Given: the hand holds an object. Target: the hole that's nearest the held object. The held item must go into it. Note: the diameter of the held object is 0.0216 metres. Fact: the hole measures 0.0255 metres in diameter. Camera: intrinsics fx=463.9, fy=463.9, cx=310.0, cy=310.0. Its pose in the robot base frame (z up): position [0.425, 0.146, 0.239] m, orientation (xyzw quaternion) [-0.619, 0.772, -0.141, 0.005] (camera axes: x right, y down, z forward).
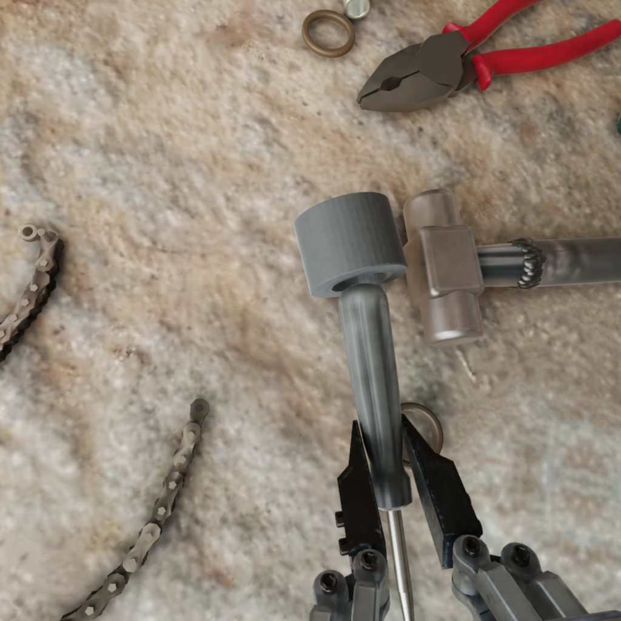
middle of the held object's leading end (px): [360, 285]
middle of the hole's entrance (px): [359, 282]
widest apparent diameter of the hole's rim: 58 px
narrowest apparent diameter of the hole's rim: 12 px
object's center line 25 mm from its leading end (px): [368, 342]
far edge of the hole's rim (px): [360, 287]
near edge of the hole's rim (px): [357, 276]
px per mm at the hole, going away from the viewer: 0.5
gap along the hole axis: 2.7 mm
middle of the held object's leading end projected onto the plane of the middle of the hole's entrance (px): [358, 280]

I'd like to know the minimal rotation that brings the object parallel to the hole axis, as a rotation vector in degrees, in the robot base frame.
[0, 1, 6]

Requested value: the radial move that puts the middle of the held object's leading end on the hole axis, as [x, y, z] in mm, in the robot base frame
[0.0, -1.4, -4.5]

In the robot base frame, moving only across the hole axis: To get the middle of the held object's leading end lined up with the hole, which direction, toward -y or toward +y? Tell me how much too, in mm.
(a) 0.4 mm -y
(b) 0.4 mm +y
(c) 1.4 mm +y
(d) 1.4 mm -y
d

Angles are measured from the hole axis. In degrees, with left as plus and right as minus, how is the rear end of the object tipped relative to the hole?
+6°

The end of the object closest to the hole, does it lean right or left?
It leans right.
